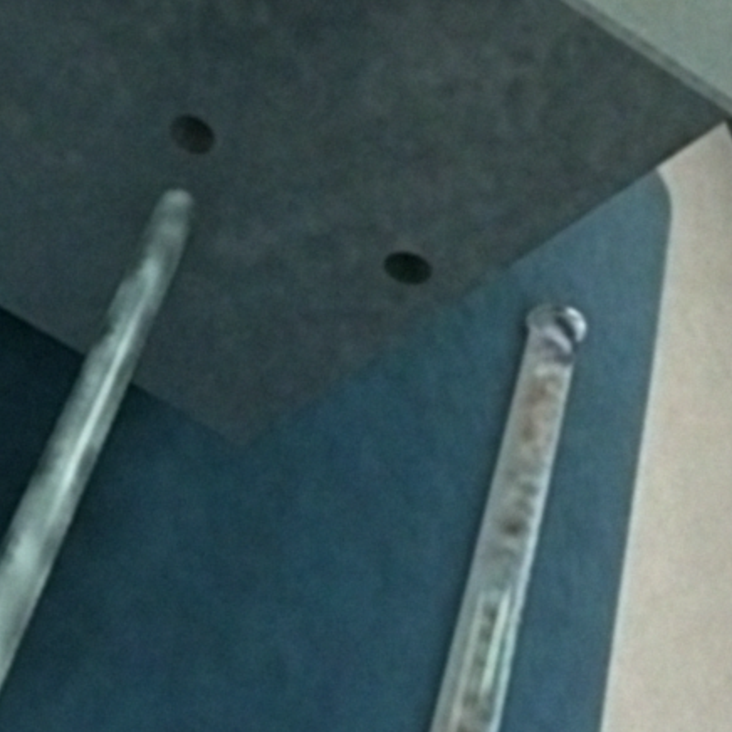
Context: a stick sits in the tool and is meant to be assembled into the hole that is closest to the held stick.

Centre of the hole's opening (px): (192, 134)
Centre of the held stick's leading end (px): (182, 199)
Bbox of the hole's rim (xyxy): [169, 114, 215, 154]
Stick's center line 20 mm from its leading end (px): (115, 351)
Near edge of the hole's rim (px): (201, 118)
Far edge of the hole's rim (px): (184, 150)
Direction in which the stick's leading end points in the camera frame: [0.33, -0.79, 0.52]
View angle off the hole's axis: 46°
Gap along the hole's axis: 8 mm
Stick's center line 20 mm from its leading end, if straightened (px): (103, 343)
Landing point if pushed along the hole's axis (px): (207, 153)
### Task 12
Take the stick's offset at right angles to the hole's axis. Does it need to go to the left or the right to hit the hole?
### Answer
left
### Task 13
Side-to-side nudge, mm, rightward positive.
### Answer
-2 mm
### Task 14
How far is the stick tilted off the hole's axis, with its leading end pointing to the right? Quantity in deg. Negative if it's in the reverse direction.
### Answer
-4
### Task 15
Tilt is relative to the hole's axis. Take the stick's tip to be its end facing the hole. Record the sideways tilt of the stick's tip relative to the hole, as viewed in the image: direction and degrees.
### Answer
Left, 4°
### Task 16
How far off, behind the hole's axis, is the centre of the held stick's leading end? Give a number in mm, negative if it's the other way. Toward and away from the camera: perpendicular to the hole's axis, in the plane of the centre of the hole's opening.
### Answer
1
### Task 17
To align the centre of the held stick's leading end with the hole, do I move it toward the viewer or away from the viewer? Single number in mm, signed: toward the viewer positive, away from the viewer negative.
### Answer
1
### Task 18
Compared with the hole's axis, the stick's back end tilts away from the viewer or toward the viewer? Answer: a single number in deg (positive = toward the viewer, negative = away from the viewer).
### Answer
-1
